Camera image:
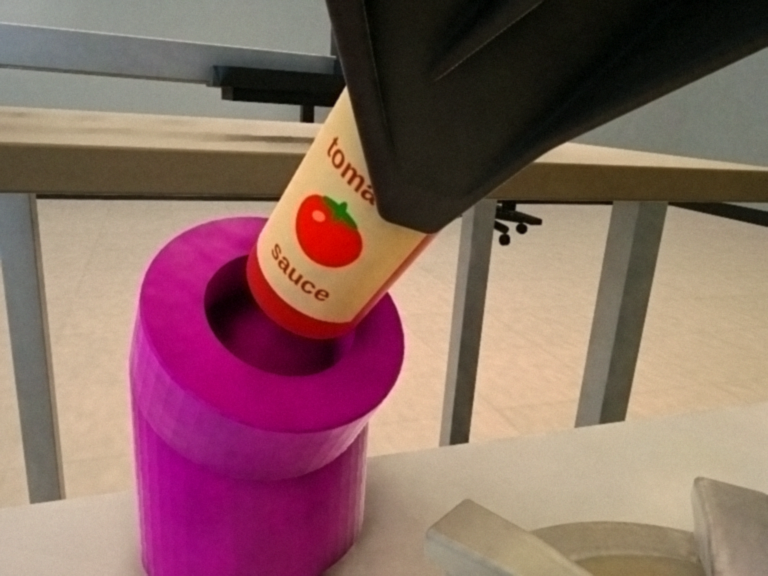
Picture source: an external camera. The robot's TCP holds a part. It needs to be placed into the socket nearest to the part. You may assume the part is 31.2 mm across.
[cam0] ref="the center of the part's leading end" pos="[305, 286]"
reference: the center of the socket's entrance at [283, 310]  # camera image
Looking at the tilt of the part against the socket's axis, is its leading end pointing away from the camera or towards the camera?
Away
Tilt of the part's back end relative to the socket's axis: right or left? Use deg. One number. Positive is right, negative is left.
8
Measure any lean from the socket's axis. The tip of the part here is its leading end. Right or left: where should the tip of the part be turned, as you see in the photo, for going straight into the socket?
right
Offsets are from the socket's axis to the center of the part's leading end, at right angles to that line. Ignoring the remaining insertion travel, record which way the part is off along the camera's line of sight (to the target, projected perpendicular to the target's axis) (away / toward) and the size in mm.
Away, 8.0 mm
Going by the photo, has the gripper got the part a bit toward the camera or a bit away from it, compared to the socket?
A bit away from the camera, 8.0 mm.
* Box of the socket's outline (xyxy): [204, 252, 355, 376]
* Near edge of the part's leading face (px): [285, 332]
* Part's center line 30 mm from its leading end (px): [363, 207]
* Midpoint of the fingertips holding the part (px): [390, 164]
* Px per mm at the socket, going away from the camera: 3.2
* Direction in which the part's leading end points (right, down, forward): [-0.49, 0.55, 0.67]
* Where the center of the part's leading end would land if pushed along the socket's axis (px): [303, 292]
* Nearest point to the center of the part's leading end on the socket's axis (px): [285, 304]
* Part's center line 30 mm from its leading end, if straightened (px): [347, 195]
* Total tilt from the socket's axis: 8°
